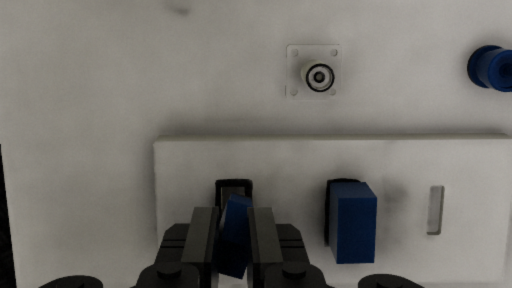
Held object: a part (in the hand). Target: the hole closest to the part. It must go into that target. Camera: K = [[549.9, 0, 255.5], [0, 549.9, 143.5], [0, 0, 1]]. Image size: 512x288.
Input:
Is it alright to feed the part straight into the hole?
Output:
No. Twist the part 18° anticlockwise, as seen from its tail end. Then guide it straight in.

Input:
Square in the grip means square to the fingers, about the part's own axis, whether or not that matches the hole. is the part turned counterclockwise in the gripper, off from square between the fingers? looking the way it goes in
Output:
no

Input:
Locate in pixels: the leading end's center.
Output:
[232, 220]

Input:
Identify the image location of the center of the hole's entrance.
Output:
[233, 215]

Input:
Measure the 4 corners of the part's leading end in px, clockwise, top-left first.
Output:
[231, 191], [251, 197], [233, 249], [213, 243]

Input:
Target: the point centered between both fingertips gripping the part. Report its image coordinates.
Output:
[232, 249]

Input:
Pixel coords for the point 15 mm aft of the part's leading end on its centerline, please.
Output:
[232, 242]

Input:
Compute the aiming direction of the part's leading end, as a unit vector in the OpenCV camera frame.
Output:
[-0.04, -0.27, 0.96]

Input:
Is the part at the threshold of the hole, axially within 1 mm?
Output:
No

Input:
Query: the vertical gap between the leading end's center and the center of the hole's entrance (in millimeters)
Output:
6.2 mm

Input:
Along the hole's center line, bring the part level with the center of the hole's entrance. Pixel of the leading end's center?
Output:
[232, 213]
